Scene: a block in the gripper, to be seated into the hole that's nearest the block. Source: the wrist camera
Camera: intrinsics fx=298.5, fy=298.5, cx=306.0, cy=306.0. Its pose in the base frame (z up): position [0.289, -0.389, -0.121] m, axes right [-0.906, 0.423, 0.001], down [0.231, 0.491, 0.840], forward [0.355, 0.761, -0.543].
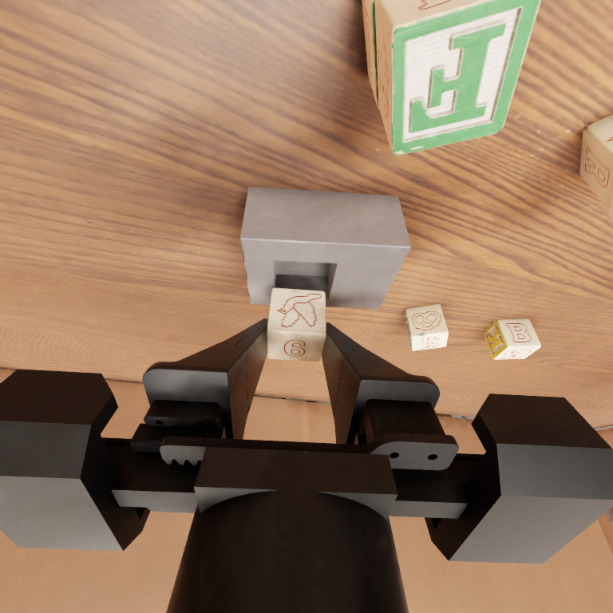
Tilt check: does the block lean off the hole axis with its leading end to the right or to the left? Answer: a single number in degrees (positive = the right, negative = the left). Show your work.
Leading end at (297, 304)
20 mm back along its center line: (295, 332)
If it were straight, that would be at (296, 334)
The difference has a component of 0.8 px to the left
At about 1.78 px/mm, that's 0.8 / 1.78 = 0.4 mm
Its tail end leans asin(0.4 / 20) = 1° that way, so its leading end points to the right
So: 1
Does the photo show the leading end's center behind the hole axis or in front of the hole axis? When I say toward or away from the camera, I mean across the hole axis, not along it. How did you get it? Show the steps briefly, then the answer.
Leading end at (297, 304), hole at (303, 281)
Gap along the axis ≈ 7.4 mm
Pushed straight in, it lands at (297, 294)
Its miss has a component of 13.2 px away from the viewer
Scale that way ≈ 1.0 px/mm
Offset = 13.2 / 1.0 = 13.2 mm
So: Behind
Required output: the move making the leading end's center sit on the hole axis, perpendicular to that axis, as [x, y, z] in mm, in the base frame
[-9.0, -10.2, 0.0]
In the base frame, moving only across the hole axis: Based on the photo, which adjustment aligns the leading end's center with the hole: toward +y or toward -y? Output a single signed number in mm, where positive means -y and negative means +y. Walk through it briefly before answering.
Move to the right ≈ 3.5 mm, along [-0.90, 0.45, 0.00]
Move away from the viewer ≈ -13.2 mm, along [0.45, 0.90, 0.00]
y: 3.5 × 0.45 + -13.2 × 0.9 = -10.3 mm
So: 10.3
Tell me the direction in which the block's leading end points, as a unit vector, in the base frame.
[0.02, 0.09, -1.00]
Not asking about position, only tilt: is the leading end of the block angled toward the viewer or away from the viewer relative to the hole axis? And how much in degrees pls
Away, 5 degrees
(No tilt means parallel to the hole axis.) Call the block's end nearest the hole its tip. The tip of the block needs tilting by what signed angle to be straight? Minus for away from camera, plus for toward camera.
+5°
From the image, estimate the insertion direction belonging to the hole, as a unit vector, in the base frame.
[0.00, 0.00, -1.00]
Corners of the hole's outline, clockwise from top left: (273, 260), (337, 263), (328, 298), (274, 296)
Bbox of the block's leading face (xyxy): [271, 286, 325, 320]
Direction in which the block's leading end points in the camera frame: [0.02, -0.79, 0.61]
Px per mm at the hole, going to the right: 1.7
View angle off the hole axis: 52 degrees
